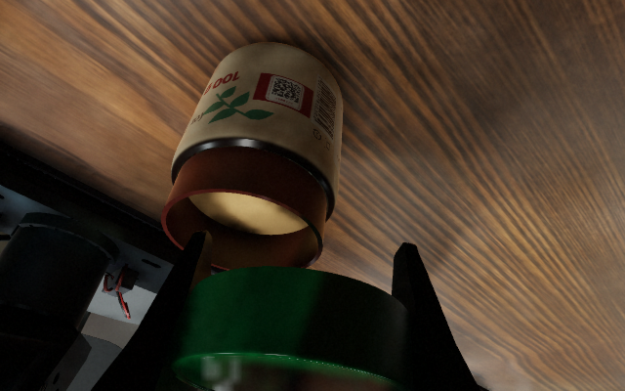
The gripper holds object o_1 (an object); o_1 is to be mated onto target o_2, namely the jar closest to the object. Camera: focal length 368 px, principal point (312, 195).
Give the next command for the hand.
Move the object 23.7 mm to the left and 6.8 mm away from the viewer. Then slide it straight on.

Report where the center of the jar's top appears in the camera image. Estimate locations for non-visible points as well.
(242, 239)

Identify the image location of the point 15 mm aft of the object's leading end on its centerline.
(293, 368)

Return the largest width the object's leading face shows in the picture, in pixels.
221

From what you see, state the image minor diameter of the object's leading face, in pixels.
81

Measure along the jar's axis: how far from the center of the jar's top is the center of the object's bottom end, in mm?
27.2 mm

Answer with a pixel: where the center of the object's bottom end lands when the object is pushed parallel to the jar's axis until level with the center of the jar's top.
(309, 242)
